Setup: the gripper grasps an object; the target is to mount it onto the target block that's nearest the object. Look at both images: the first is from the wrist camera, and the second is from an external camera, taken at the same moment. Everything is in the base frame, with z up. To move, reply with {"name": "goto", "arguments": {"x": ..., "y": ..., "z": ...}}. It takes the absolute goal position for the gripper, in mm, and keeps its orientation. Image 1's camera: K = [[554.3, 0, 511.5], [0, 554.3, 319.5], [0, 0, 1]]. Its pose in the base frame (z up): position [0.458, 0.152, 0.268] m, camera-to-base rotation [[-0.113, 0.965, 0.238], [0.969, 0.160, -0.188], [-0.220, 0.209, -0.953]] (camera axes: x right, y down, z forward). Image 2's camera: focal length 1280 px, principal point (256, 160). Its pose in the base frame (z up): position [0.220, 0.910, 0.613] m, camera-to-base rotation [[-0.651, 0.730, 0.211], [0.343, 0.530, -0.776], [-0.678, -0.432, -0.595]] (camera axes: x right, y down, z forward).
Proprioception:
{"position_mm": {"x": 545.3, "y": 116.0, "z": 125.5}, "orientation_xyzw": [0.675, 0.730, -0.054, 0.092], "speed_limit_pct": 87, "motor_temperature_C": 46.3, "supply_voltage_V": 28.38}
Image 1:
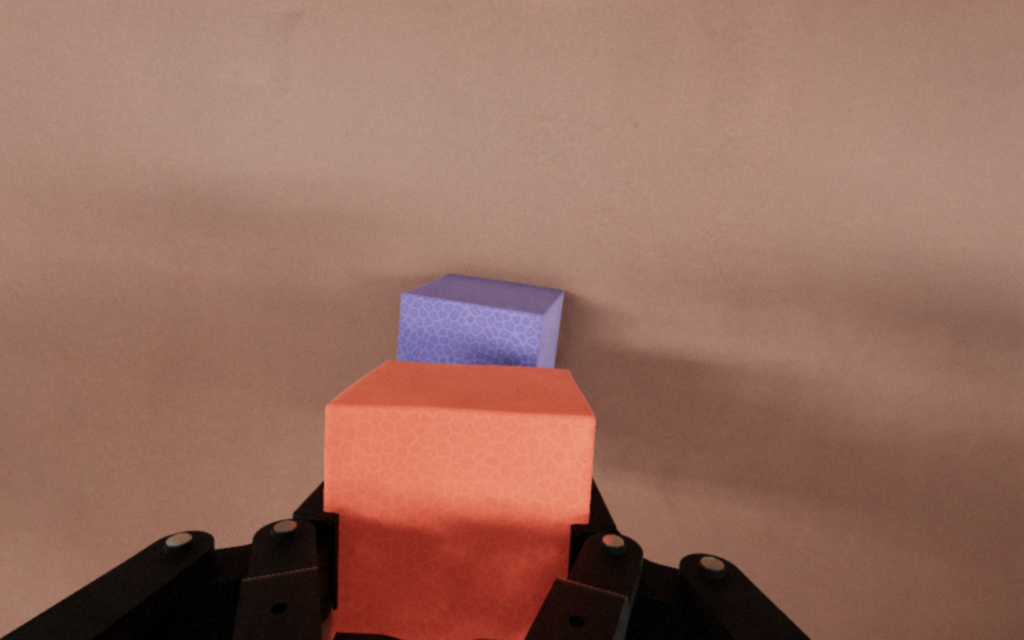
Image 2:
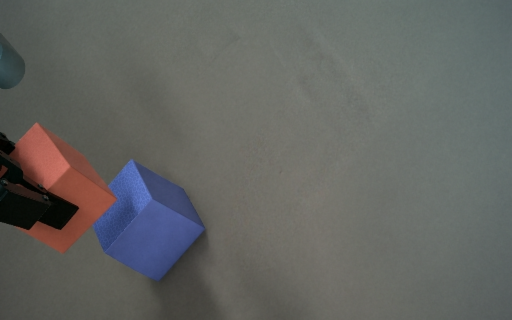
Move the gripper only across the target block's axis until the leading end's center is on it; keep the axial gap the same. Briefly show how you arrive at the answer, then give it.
Now at {"x": 545.3, "y": 116.0, "z": 125.5}
Move by {"x": -10.4, "y": -18.8, "z": 0.0}
x: 545.3 - 10.4 = 534.9
y: 116.0 - 18.8 = 97.2
z: 125.5 + 0.0 = 125.5
So: {"name": "goto", "arguments": {"x": 534.9, "y": 97.2, "z": 125.5}}
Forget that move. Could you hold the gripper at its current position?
{"name": "goto", "arguments": {"x": 545.3, "y": 116.0, "z": 125.5}}
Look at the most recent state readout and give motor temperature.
46.3 C
